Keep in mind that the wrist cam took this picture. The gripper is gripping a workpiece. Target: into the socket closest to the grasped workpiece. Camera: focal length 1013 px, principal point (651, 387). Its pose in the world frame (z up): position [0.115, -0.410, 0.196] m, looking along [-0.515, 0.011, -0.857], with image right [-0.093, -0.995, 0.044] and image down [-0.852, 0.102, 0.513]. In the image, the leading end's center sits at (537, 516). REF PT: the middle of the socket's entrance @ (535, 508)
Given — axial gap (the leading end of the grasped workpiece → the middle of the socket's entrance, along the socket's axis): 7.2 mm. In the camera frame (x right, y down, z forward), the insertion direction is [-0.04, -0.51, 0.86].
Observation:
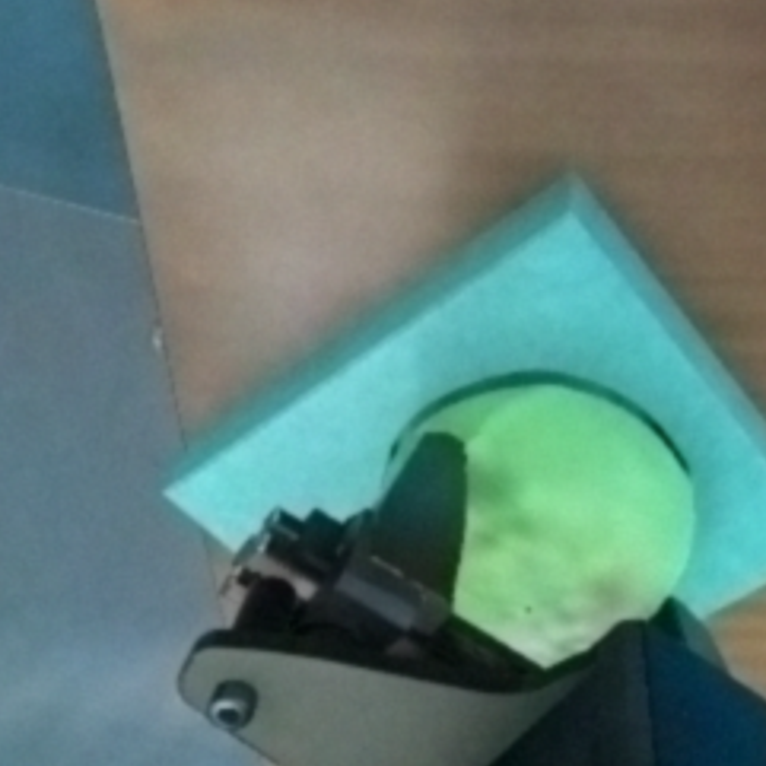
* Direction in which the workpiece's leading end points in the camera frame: [-0.02, -0.51, 0.86]
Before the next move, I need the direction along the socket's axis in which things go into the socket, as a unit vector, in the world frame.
[0.00, 0.00, -1.00]
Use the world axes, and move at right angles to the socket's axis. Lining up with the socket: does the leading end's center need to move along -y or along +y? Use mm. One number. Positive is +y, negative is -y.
1.3
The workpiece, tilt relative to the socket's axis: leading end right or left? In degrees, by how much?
Right, 1°
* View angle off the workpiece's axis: 38°
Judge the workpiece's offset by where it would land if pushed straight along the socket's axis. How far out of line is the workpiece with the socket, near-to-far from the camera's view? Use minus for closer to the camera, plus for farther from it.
-3.6 mm
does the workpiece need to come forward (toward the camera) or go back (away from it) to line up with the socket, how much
back, 3.6 mm
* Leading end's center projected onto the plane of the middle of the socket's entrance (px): (539, 495)
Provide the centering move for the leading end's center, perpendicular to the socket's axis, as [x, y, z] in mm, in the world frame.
[-3.4, 1.3, 0.0]
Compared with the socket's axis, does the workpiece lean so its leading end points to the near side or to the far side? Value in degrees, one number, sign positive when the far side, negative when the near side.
0
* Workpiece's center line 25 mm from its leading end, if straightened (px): (530, 600)
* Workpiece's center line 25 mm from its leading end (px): (527, 599)
